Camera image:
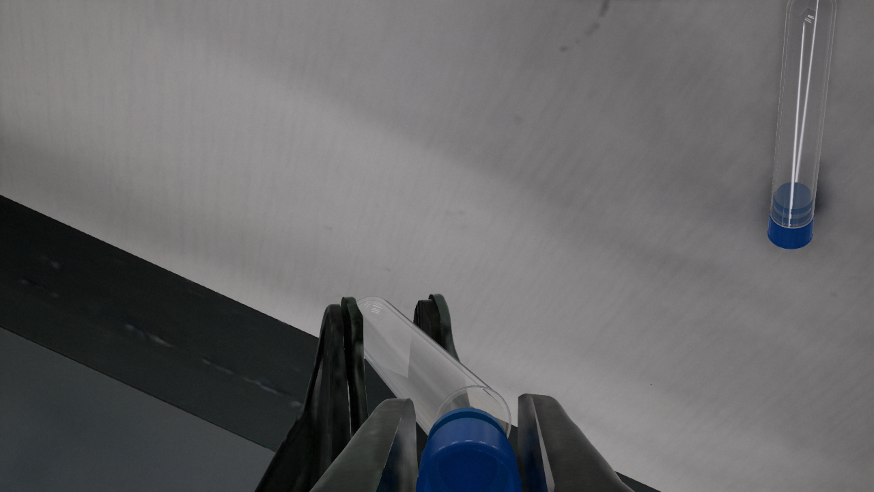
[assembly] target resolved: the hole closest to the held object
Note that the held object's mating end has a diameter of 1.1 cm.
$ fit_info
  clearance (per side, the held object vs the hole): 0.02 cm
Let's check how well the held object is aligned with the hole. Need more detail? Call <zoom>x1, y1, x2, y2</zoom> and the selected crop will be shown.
<zoom>350, 242, 600, 492</zoom>
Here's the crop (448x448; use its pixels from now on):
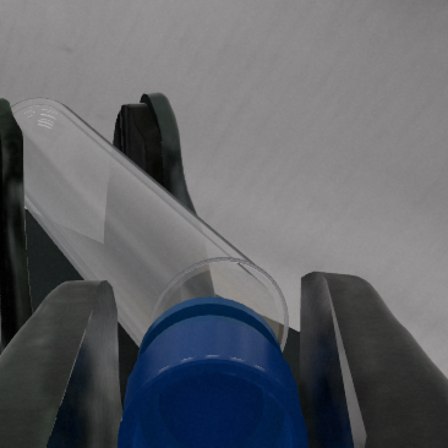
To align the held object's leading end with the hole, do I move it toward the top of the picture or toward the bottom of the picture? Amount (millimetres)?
Down, 1.4 mm
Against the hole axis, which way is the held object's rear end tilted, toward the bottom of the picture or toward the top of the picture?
Down
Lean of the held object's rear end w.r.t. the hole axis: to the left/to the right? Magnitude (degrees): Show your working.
Leading end at (209, 359)
10 mm back along its center line: (211, 411)
If it were straight, that would be at (251, 404)
The difference has a component of 38.1 px to the left
At about 13.55 px/mm, that's 38.1 / 13.55 = 2.8 mm
Its rear end leans asin(2.8 / 10) = 16° that way, so its leading end points to the right
Final answer: Left, 16 degrees
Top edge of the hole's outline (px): (219, 261)
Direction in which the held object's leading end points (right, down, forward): [0.02, -0.18, 0.98]
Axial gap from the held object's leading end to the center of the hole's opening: 10.5 mm
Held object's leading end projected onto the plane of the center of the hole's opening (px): (171, 317)
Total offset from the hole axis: 4.3 mm
